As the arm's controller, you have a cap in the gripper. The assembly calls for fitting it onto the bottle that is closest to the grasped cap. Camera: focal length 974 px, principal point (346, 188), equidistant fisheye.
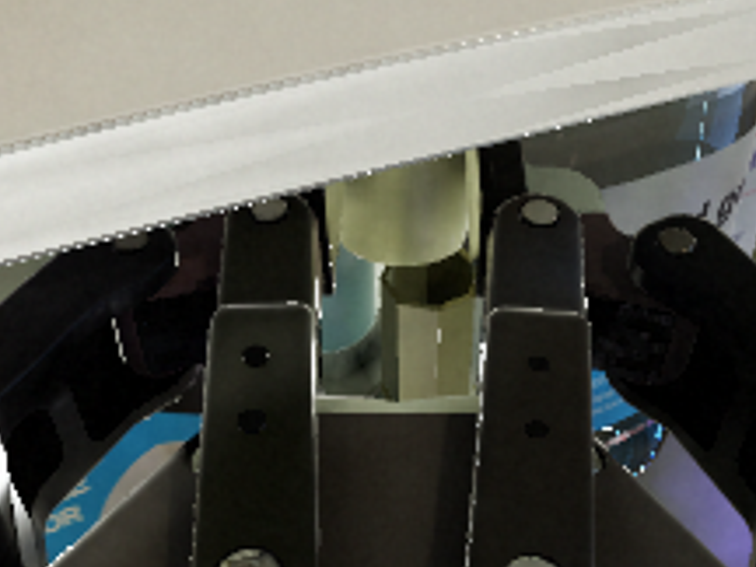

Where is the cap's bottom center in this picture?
(402, 236)
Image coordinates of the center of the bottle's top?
(431, 274)
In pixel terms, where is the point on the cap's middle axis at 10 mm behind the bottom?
(403, 189)
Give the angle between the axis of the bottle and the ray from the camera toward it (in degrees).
48
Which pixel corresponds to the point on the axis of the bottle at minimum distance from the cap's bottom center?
(431, 243)
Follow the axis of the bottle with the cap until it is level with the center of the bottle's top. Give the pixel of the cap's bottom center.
(402, 268)
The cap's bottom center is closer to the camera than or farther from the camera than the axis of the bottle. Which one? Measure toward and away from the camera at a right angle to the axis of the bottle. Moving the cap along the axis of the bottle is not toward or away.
Farther
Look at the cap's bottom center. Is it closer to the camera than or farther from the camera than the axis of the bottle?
Farther
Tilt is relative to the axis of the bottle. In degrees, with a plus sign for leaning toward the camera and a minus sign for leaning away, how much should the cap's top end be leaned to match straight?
+12°
